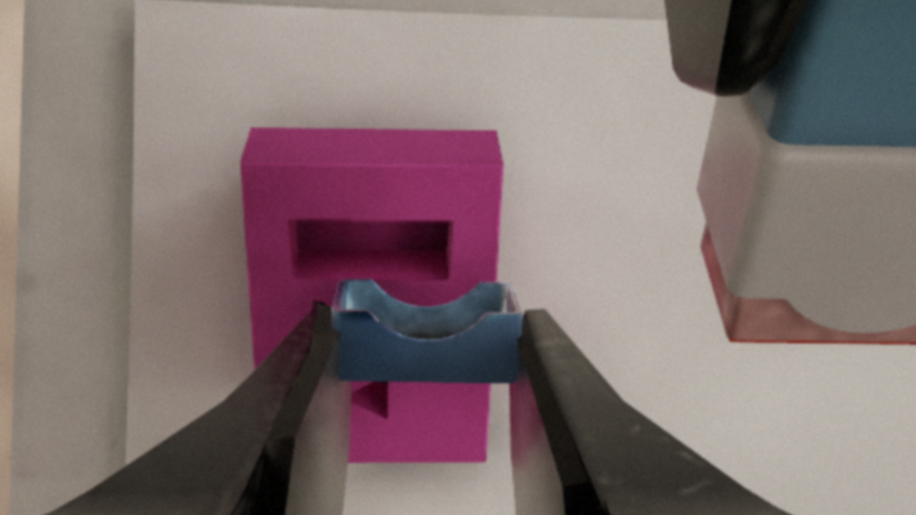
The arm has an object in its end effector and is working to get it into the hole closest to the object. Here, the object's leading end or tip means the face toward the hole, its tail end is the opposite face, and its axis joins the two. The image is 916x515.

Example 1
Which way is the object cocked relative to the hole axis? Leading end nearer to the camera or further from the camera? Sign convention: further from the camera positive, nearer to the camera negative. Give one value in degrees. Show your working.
Leading end at (425,312)
10 mm back along its center line: (426,335)
If it were straight, that would be at (426,354)
The difference has a component of 17.6 px nearer to the camera
At about 6.53 px/mm, that's 17.6 / 6.53 = 2.7 mm
Its tail end leans asin(2.7 / 10) = 16° that way, so its leading end points further from the camera
Answer: 16
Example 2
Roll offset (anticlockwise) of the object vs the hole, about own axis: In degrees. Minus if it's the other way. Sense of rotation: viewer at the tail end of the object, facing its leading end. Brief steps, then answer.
Across its leading end, its midline runs from (338,311) to (510,314)
Matched to the hole, that would run from (338,312) to (510,313)
So it's rolled about 1° clockwise
Answer: -1
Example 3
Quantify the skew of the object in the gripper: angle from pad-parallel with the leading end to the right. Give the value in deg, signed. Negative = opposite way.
-1
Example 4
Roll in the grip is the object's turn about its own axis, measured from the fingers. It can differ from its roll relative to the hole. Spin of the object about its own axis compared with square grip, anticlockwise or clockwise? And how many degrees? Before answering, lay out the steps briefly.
Across its leading end, its midline runs from (338,311) to (510,314)
Square in the fingers, that would run from (338,312) to (510,313)
So it's rolled about 1° clockwise
Answer: clockwise, 1°
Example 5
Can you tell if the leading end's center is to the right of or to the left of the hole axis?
right
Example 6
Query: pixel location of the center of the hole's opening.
(371,250)
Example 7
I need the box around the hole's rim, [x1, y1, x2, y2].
[288, 219, 453, 280]
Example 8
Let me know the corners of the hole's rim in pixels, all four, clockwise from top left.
(288,219), (453,220), (451,280), (291,279)
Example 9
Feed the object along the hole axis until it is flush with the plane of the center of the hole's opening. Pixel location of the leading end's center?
(422,248)
